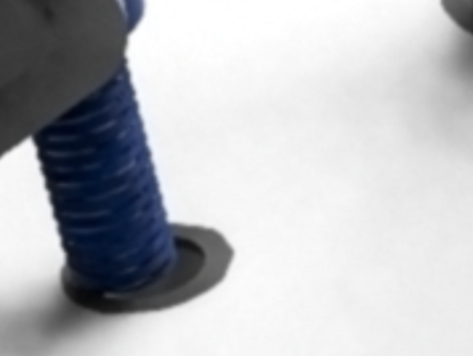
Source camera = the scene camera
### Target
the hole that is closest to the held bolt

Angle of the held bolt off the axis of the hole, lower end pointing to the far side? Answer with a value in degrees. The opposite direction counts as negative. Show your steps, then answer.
Lower end at [124, 268]
10 mm back along its center line: [93, 152]
If it were straight, that would be at [98, 151]
The difference has a component of 0.8 px to the far side
At about 6.5 px/mm, that's 0.8 / 6.5 = 0.1 mm
Its tail end leans asin(0.1 / 10) = 1° that way, so its lower end points to the near side
So: -1

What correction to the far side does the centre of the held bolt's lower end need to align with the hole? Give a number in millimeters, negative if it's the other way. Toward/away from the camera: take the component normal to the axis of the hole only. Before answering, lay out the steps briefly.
Lower end at [124, 268], hole at [146, 267]
Gap along the axis ≈ 0.5 mm
Pushed straight in, it lands at [125, 273]
Its miss has a component of 1.5 px to the near side
Scale that way ≈ 6.76 px/mm
Offset = 1.5 / 6.76 = 0.2 mm
So: 0.2

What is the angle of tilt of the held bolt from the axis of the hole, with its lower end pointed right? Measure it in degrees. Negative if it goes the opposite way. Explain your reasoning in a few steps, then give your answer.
Lower end at [124, 268]
10 mm back along its center line: [93, 152]
If it were straight, that would be at [98, 151]
The difference has a component of 5.4 px left
At about 13.79 px/mm, that's 5.4 / 13.79 = 0.4 mm
Its tail end leans asin(0.4 / 10) = 2° that way, so its lower end points right
So: 2
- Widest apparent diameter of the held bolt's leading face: 110 px
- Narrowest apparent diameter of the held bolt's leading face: 53 px
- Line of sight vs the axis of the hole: 60 degrees
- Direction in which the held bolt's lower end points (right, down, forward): [0.26, 0.85, 0.46]
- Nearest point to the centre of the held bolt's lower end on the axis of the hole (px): [145, 262]
